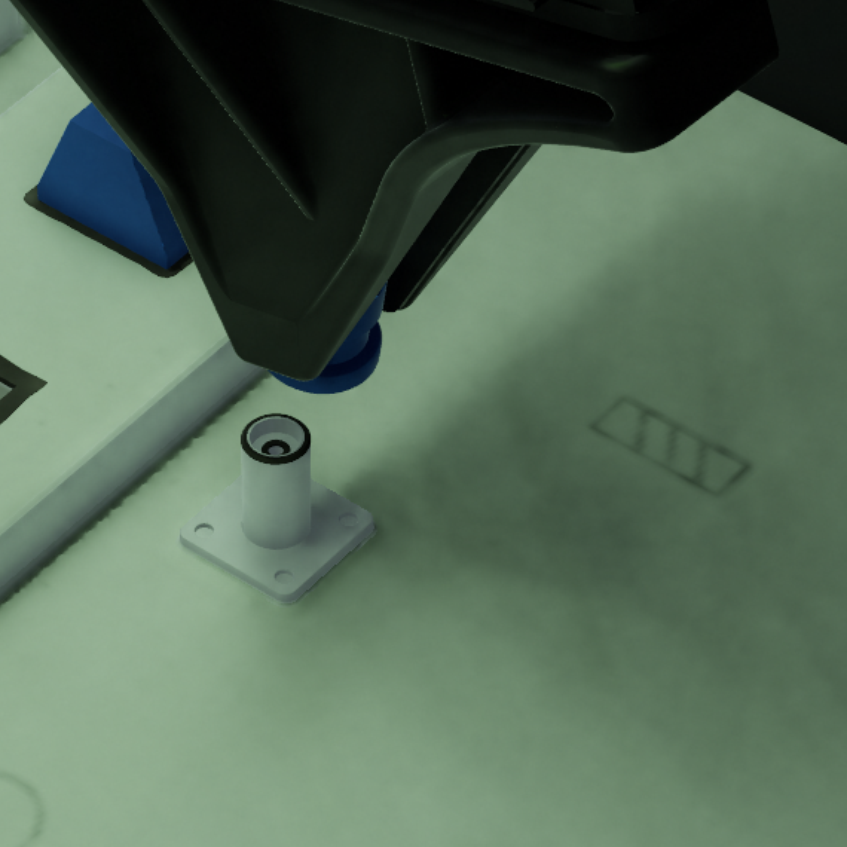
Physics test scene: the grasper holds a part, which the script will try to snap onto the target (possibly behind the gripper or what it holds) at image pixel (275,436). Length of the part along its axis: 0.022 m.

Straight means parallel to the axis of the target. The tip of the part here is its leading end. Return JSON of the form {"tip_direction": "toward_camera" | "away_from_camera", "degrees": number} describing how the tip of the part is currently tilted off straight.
{"tip_direction": "away_from_camera", "degrees": 5.8}
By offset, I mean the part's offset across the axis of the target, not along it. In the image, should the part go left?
Yes
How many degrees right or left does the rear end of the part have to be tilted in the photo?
6.1° left.
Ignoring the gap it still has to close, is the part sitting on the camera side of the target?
No
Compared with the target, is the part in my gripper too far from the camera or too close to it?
It's too far from the camera.
